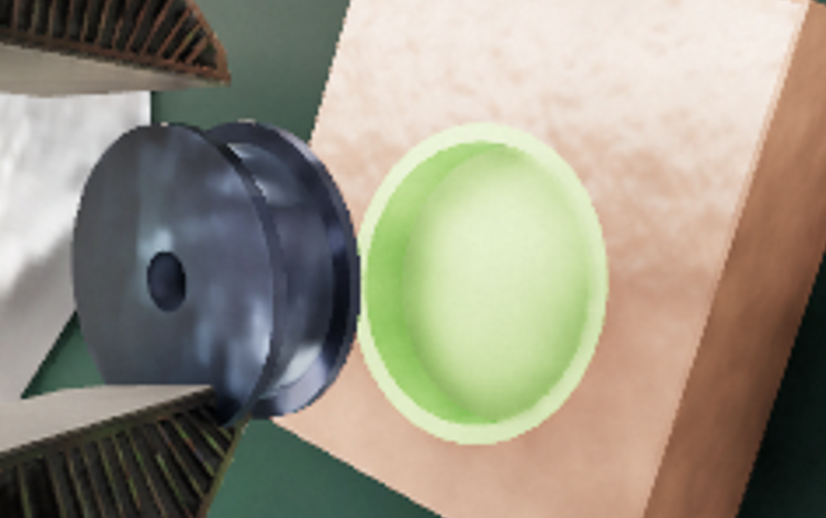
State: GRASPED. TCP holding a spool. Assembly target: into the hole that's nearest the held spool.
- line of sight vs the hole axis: 39°
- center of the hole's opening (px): (472, 282)
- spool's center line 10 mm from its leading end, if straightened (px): (197, 267)
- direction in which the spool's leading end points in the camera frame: [0.53, -0.08, 0.85]
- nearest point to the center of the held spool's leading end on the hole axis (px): (323, 277)
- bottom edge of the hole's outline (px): (466, 425)
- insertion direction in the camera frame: [0.47, 0.05, 0.88]

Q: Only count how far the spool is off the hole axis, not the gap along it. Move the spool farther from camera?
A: No

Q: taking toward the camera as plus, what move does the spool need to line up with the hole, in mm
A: +12.3 mm
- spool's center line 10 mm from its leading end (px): (194, 277)
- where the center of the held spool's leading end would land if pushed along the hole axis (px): (410, 275)

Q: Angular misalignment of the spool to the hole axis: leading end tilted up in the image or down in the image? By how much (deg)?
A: 8° up

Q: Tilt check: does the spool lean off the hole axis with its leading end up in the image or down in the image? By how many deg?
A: 8° up
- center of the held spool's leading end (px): (257, 269)
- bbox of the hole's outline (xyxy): [365, 142, 590, 425]
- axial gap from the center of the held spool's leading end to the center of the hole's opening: 31.1 mm

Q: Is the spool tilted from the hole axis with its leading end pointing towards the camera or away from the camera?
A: towards
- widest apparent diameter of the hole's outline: 283 px
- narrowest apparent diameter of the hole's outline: 225 px
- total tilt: 9°
